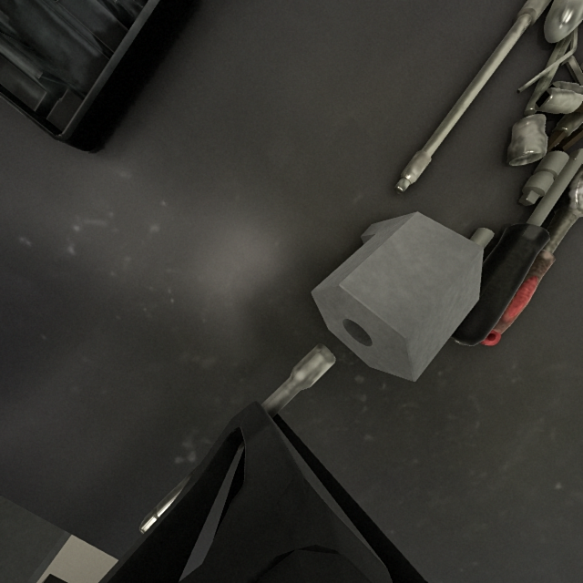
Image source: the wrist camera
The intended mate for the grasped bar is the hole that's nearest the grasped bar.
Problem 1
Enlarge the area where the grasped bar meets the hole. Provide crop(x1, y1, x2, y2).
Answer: crop(240, 270, 400, 430)
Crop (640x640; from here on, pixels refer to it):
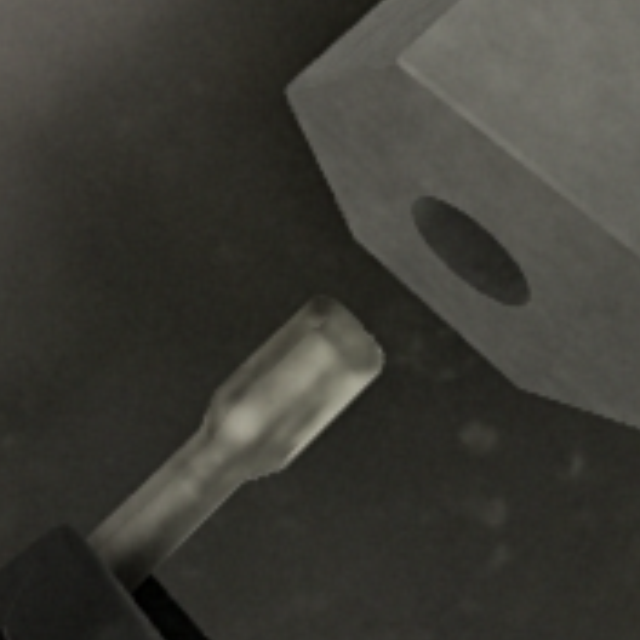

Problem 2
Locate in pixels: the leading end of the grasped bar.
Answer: (354,325)

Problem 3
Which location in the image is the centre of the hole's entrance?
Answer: (467,251)

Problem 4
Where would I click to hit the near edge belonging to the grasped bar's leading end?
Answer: (359,319)

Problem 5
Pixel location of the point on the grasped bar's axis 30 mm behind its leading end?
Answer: (161,513)

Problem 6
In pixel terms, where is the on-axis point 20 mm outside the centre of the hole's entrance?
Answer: (351,373)

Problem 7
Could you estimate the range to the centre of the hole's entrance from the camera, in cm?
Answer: 11.4 cm

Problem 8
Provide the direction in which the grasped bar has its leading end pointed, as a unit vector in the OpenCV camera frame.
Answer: [0.74, -0.63, 0.22]

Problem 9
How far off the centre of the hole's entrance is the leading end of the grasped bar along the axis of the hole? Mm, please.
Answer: 15.0 mm

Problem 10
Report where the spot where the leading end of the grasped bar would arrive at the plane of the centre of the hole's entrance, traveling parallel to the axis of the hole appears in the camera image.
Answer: (437,239)

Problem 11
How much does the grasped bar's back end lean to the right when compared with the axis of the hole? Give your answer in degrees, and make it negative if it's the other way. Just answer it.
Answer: -1

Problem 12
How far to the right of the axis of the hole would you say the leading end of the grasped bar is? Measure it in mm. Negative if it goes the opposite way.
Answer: -3.4

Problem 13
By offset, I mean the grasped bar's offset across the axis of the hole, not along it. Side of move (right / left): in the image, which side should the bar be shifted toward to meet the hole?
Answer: Right

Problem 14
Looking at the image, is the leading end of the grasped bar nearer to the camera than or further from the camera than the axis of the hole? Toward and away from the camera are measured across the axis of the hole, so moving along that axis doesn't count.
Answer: Further

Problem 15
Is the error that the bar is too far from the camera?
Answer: Yes

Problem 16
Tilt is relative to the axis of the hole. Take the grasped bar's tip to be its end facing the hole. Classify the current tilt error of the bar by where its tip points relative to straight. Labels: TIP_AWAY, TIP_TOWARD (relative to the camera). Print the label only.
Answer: TIP_TOWARD

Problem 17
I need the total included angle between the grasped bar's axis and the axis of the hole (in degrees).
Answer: 4°
